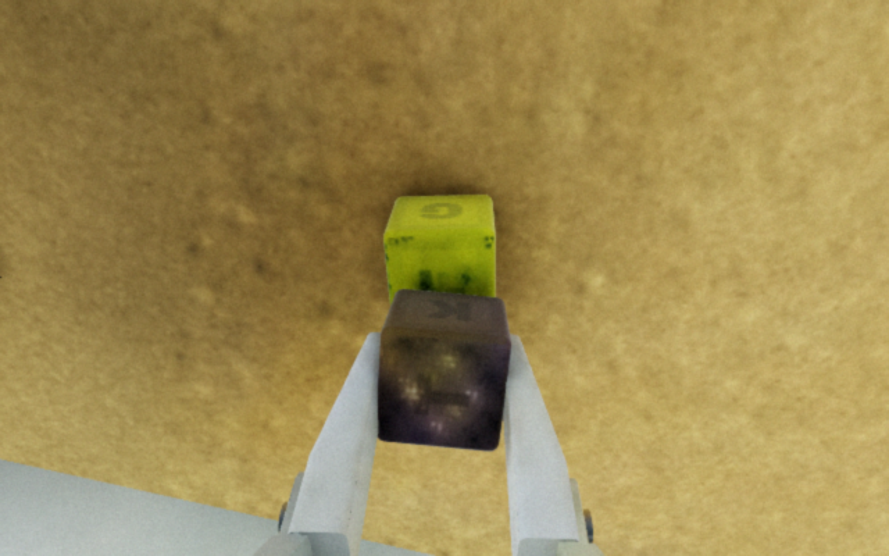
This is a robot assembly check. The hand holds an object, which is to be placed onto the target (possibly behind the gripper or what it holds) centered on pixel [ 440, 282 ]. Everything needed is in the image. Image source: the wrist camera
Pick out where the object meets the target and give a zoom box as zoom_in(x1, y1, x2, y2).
zoom_in(240, 150, 580, 490)
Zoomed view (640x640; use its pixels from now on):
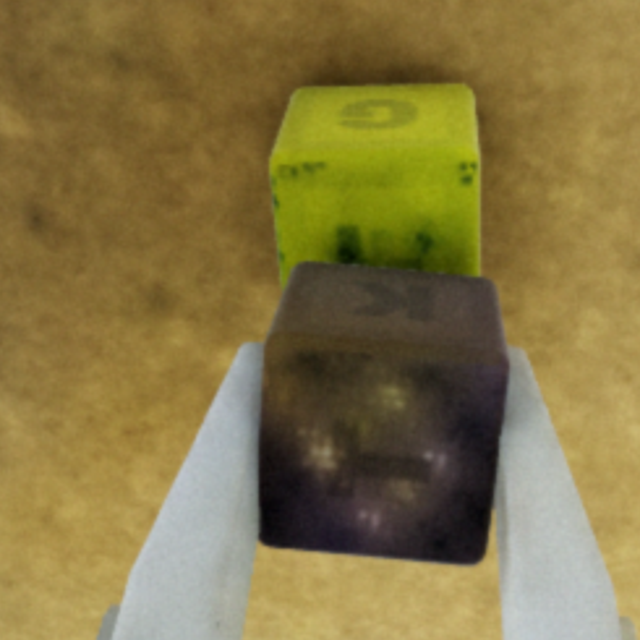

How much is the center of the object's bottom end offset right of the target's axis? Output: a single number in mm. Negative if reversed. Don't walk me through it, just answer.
+3.5

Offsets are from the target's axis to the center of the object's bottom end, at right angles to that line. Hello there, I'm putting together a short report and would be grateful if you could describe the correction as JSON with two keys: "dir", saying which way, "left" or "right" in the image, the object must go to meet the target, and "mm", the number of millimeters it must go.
{"dir": "left", "mm": 3.5}

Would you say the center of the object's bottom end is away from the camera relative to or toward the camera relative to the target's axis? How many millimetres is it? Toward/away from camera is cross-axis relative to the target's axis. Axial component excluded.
away, 19.4 mm

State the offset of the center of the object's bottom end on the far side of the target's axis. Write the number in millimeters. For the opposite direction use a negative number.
+19.4

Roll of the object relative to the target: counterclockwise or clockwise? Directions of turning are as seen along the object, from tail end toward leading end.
clockwise

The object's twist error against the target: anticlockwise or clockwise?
The twist error is clockwise.

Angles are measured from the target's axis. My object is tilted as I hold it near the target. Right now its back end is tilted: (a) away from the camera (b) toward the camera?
b
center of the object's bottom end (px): [386, 358]
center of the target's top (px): [376, 249]
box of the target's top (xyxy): [269, 156, 476, 333]
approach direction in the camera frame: [0.04, -0.47, 0.88]
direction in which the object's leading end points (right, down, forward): [0.04, -0.31, 0.95]
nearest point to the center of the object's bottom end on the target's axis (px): [375, 264]
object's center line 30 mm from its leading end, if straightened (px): [379, 467]
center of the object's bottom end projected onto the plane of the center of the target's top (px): [388, 341]
